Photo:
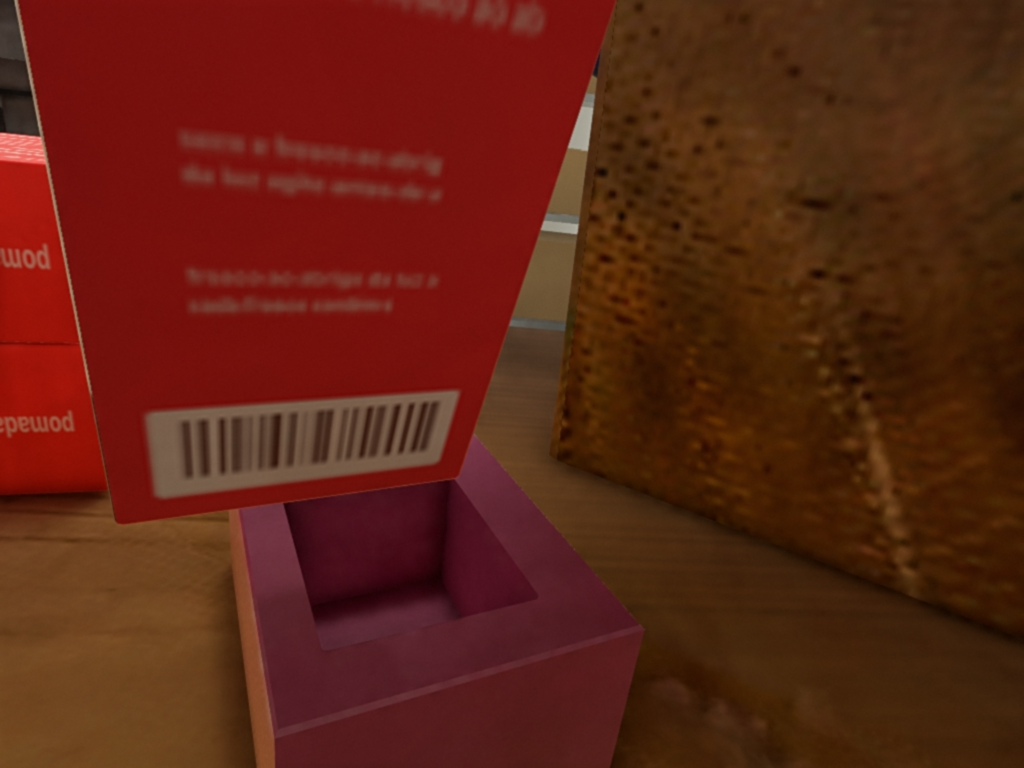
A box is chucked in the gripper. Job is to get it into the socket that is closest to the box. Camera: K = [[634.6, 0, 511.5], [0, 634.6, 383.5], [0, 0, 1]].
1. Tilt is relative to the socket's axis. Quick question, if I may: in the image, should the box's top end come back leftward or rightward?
It should come back 5.1° leftward.
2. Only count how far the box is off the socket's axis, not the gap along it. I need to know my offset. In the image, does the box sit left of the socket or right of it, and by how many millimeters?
Left of it, 17.3 mm
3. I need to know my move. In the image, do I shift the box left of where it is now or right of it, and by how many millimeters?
Right of it, 17.3 mm
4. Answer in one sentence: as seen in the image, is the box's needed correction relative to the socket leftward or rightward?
Its needed correction is rightward.
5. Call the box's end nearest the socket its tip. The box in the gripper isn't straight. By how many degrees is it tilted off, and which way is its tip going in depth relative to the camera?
18.9°, tip away from the camera
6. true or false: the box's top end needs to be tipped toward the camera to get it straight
false
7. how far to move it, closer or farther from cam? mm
farther, 16.9 mm
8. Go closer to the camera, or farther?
Farther.
